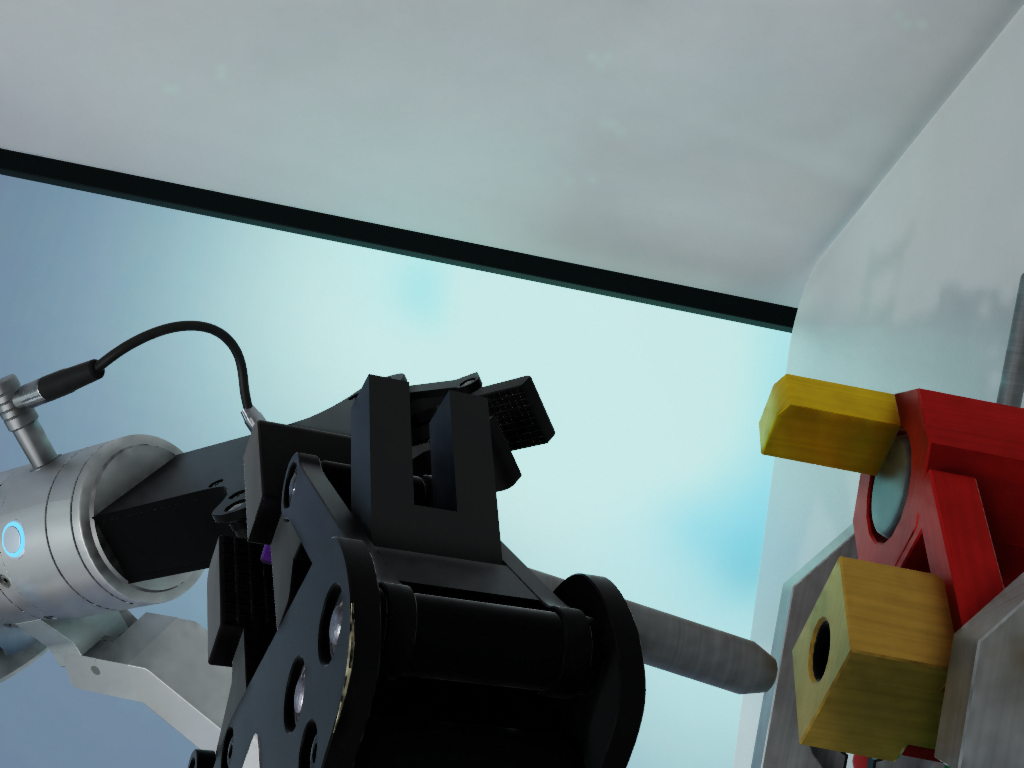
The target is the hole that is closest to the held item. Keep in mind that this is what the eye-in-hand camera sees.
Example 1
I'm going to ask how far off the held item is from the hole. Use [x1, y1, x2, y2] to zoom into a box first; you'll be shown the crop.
[590, 488, 870, 768]
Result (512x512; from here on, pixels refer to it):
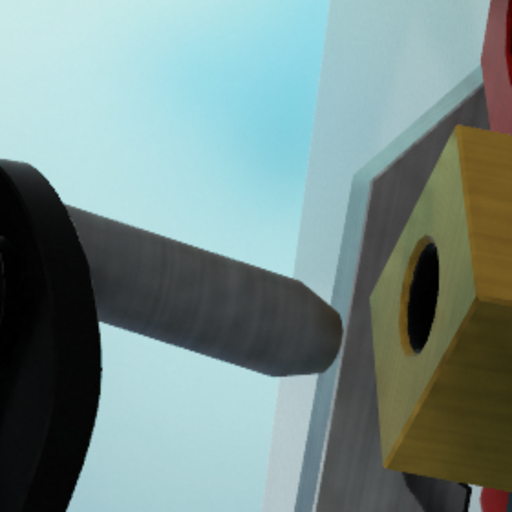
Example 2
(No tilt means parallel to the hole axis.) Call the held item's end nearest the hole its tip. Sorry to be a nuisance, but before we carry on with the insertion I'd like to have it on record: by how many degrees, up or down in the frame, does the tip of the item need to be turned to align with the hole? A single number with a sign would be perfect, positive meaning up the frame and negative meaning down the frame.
+6°
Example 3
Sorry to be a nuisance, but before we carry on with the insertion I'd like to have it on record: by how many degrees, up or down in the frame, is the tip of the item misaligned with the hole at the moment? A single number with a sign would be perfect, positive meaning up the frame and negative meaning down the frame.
-6°
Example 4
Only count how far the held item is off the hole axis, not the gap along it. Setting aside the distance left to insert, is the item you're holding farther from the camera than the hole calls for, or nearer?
Nearer
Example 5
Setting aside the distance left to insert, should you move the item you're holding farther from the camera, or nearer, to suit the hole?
Farther
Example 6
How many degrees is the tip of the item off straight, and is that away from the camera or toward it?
9°, away from the camera
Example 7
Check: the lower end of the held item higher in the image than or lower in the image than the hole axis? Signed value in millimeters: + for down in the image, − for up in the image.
+5
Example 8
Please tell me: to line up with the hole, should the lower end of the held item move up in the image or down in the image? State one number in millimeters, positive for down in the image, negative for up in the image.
-5
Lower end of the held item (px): [330, 343]
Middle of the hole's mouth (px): [420, 297]
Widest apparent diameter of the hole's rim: 107 px
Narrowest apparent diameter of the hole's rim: 30 px
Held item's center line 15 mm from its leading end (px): [159, 287]
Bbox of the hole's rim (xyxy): [403, 244, 437, 351]
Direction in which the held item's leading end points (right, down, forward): [0.94, 0.33, 0.13]
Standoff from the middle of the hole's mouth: 8 mm
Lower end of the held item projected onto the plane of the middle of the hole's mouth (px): [426, 362]
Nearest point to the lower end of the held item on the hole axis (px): [326, 278]
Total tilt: 11 degrees
